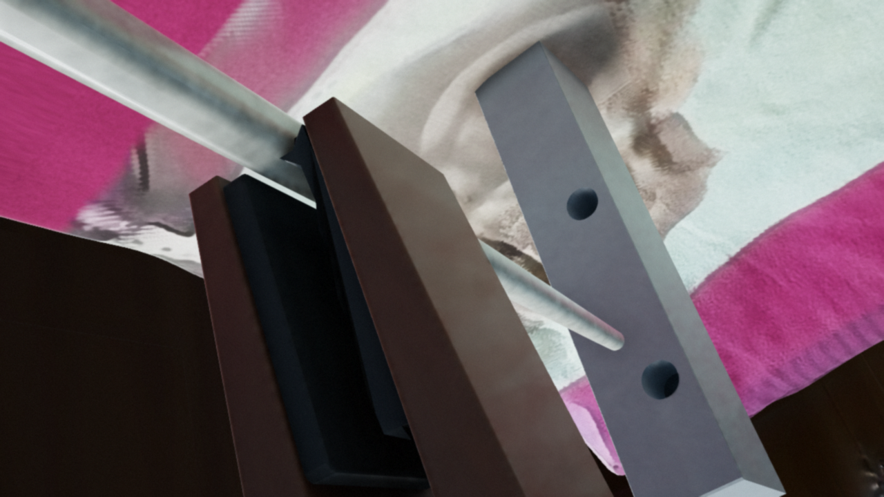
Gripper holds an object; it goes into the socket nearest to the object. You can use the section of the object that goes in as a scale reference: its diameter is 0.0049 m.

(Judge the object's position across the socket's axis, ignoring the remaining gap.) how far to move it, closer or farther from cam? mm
farther, 1 mm

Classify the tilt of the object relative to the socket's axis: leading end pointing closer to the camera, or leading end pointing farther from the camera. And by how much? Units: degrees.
10° farther

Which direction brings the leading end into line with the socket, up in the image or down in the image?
Down

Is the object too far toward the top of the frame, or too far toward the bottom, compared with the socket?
Too far toward the top

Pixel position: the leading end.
[616, 341]

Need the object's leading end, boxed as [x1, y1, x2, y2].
[606, 331, 625, 351]

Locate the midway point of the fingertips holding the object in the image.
[328, 190]

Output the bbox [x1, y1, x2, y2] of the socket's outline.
[641, 360, 679, 399]

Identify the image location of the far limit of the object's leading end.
[607, 337]

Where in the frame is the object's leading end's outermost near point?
[624, 345]

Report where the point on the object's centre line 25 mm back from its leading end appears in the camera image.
[583, 322]

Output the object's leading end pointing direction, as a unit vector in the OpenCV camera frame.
[0.45, 0.25, 0.85]

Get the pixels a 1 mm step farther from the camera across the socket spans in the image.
3.5

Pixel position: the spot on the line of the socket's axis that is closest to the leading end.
[606, 354]

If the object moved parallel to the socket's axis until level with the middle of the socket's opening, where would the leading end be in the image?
[668, 368]

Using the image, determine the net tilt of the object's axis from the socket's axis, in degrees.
10
